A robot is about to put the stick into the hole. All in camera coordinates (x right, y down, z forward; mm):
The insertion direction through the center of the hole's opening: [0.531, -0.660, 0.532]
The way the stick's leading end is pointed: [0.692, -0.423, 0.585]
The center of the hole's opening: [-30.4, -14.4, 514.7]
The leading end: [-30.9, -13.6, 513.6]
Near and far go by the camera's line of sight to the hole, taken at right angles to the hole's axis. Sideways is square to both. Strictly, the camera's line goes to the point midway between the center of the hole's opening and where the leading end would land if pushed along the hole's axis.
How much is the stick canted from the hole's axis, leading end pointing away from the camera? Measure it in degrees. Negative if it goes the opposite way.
4.1
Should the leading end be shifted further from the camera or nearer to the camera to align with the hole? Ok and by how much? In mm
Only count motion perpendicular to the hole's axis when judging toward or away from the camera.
0.4 mm further
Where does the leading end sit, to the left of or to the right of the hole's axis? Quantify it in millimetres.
0.1 mm right
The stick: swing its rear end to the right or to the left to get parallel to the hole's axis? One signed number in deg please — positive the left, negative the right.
-16.3
